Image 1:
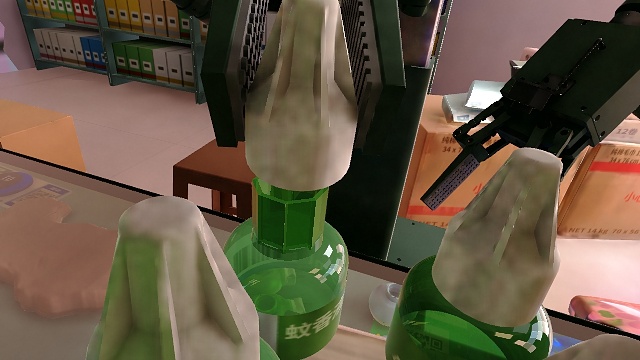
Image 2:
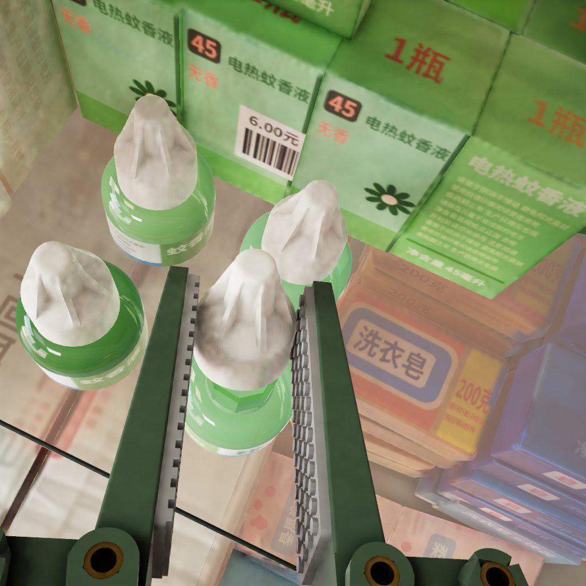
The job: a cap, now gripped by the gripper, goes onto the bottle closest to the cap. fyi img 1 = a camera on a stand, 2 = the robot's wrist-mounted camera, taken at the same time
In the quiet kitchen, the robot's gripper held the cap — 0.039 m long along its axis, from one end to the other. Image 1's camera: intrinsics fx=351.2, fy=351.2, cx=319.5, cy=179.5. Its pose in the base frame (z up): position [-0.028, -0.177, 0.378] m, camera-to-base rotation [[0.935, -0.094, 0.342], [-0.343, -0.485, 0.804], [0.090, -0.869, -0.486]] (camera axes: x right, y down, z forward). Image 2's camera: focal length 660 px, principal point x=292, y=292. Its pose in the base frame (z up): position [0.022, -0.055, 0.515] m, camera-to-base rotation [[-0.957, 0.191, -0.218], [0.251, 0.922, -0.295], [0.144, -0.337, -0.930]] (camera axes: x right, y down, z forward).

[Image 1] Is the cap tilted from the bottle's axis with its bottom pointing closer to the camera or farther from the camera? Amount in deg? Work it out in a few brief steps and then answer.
If it were straight, the cap would be seen about 65° from end-on
It's seen about 51° from end-on
Its back end leans 65 - 51 = 14° closer to the camera, so its bottom points farther from the camera
Answer: 14° farther
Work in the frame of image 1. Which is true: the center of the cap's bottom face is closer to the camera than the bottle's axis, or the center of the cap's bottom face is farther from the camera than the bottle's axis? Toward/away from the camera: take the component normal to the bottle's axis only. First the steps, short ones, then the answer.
Image 1: bottom at x=298, y=155, bottle at x=290, y=183
Image 2: bottom at x=242, y=346, bottle at x=244, y=366
Let g be the gap along the axis, d the offset away from image 1's camera, and s the offset to the right in image 1
s ≈ 1.7 mm
In image 1 it looks 7.4 mm out along the axis: 0.87 g + 0.5 d - 0.01 s = 7.4
In image 2 it looks 5.0 mm out along the axis: 0.24 g - 0.95 d - 0.21 s = 5.0
Solving: g = 10.3 mm, d = -3.0 mm
Answer: Closer
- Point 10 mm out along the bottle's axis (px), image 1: x=292, y=151
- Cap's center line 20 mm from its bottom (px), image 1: x=304, y=85
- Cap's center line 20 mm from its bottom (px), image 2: x=248, y=308
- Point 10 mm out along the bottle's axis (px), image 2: x=247, y=357
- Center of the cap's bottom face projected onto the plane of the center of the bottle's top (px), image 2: x=239, y=355
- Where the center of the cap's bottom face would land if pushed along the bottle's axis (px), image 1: x=296, y=189
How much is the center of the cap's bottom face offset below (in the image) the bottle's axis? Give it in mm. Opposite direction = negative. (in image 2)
-3.1
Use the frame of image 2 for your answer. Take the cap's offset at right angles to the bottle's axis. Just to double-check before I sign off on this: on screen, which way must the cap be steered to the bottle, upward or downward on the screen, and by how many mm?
Downward, 3.1 mm
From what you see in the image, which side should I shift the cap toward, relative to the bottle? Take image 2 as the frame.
The right
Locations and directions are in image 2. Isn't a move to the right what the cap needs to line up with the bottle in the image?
Yes
